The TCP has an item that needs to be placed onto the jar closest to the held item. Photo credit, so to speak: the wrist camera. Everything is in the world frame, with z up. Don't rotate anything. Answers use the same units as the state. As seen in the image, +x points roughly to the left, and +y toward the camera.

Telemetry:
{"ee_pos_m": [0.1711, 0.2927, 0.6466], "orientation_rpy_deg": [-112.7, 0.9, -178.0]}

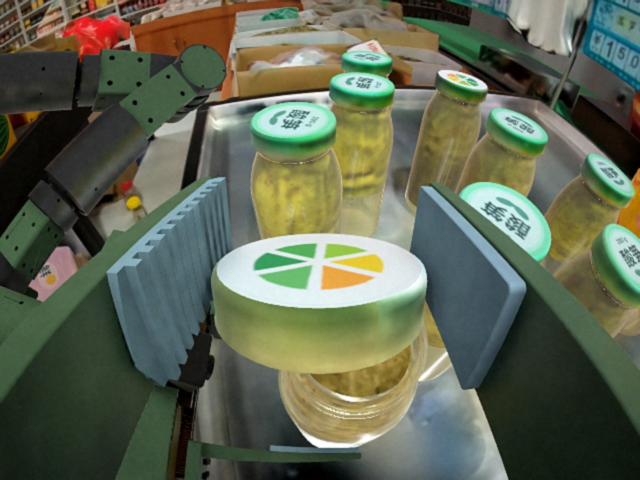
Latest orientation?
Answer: [-112.7, 0.9, -178.0]

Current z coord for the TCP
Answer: 0.6466

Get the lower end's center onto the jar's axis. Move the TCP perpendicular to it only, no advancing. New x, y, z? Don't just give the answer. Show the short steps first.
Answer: Now at [0.1711, 0.2927, 0.6466]
Move by [-0.0124, -0.0005, 0.0000]
x: 0.1711 - 0.0124 = 0.1587
y: 0.2927 - 0.0005 = 0.2922
z: 0.6466 + 0.0000 = 0.6466
So: [0.1587, 0.2922, 0.6466]
